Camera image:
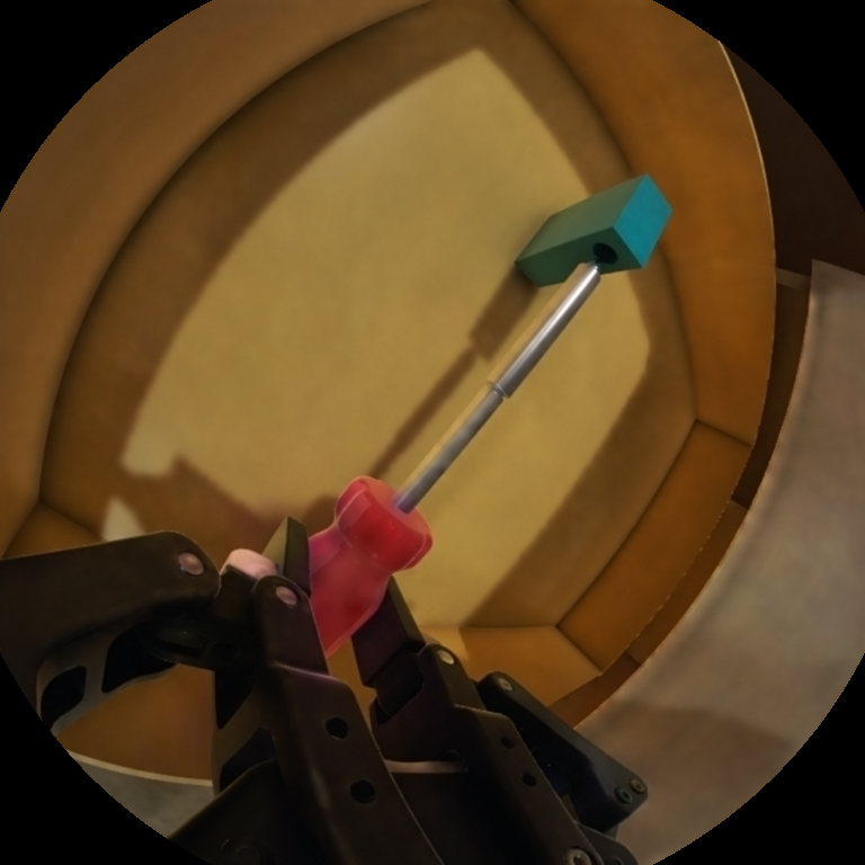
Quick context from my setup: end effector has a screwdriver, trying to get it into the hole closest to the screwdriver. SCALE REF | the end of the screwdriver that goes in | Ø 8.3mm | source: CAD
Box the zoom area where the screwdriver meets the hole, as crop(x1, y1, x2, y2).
crop(520, 220, 640, 340)
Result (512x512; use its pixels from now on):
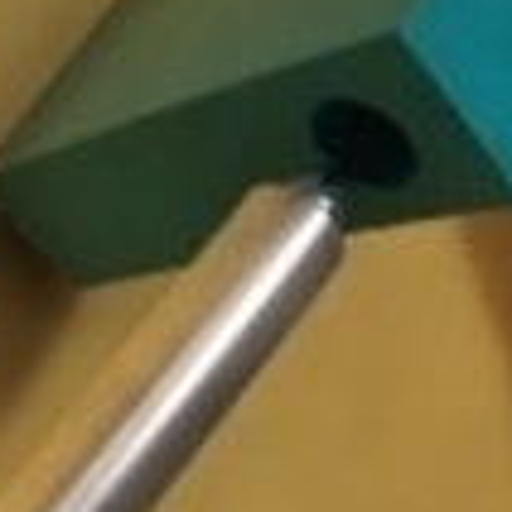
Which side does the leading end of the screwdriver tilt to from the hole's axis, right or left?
Right
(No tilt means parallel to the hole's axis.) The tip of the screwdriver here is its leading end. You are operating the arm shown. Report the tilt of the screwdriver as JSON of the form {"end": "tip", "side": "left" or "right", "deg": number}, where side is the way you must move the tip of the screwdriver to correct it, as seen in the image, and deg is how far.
{"end": "tip", "side": "left", "deg": 4.0}
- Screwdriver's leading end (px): (341, 171)
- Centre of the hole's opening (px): (363, 144)
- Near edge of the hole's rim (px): (383, 112)
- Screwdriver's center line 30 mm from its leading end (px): (128, 438)
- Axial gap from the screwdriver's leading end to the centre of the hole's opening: 3.4 mm
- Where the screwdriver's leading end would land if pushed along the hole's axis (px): (358, 143)
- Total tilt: 4.0 degrees
